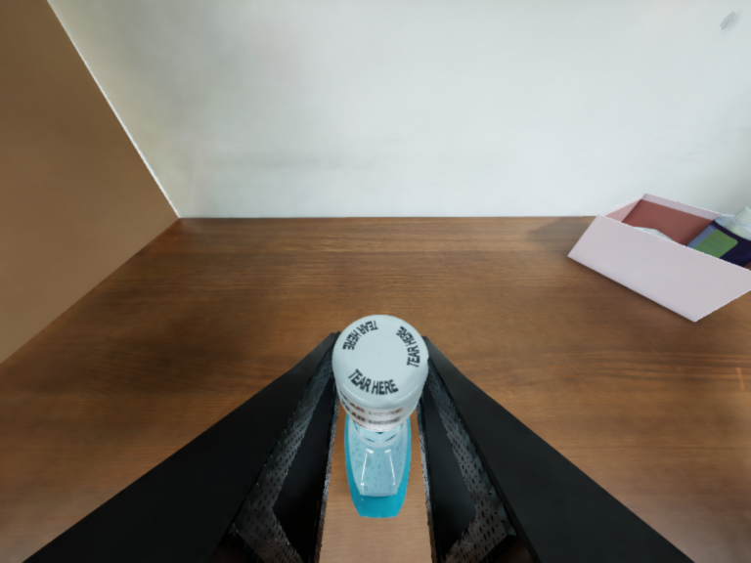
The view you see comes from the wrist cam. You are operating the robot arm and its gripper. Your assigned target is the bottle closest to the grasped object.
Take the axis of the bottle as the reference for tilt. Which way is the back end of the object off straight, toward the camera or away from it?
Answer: Toward the camera, by 2.9°.
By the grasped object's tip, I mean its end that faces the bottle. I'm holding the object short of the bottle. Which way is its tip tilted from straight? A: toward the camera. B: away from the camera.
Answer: B
